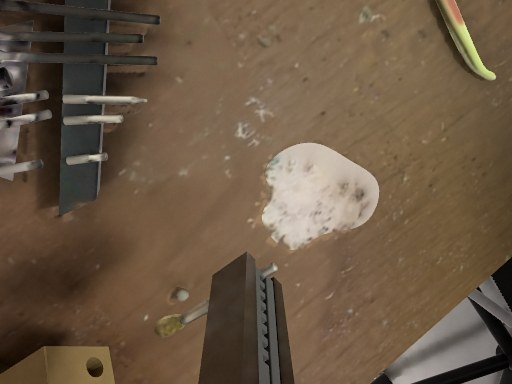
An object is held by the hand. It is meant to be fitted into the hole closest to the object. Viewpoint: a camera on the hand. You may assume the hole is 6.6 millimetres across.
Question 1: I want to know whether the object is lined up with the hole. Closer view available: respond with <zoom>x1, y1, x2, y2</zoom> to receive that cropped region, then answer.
<zoom>60, 194, 250, 384</zoom>
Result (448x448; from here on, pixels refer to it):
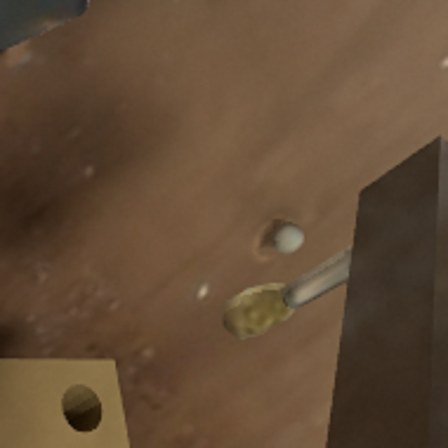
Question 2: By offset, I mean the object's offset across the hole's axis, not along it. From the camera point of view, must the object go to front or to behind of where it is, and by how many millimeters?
To front, 2 mm
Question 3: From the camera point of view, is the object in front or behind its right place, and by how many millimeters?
Behind, 2 mm
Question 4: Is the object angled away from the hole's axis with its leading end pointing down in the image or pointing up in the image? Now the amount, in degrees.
0 degrees
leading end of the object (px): (229,325)
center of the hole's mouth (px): (82,408)
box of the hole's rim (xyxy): [61, 384, 102, 432]
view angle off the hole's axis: 43 degrees
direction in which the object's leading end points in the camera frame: [-0.76, 0.51, 0.41]
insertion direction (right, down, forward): [-0.76, 0.50, 0.41]
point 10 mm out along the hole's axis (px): (130,380)
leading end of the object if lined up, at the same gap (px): (221,327)
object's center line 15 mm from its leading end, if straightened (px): (313,276)
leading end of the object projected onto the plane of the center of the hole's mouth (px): (91,405)
